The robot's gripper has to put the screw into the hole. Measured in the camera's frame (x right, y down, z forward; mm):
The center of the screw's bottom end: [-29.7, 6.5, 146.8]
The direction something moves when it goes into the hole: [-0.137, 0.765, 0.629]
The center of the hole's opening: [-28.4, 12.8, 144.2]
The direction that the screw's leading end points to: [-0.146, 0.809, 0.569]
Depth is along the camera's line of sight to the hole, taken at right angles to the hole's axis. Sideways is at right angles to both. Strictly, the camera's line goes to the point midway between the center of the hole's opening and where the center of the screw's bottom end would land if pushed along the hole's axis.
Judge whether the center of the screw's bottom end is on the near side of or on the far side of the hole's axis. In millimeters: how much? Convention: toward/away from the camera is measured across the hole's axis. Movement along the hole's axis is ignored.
Far side, 6 mm
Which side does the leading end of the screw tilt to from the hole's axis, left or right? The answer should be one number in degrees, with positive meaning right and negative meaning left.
-1.2
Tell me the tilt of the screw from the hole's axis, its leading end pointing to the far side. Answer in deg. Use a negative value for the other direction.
-4.1
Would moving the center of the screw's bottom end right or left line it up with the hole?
Right
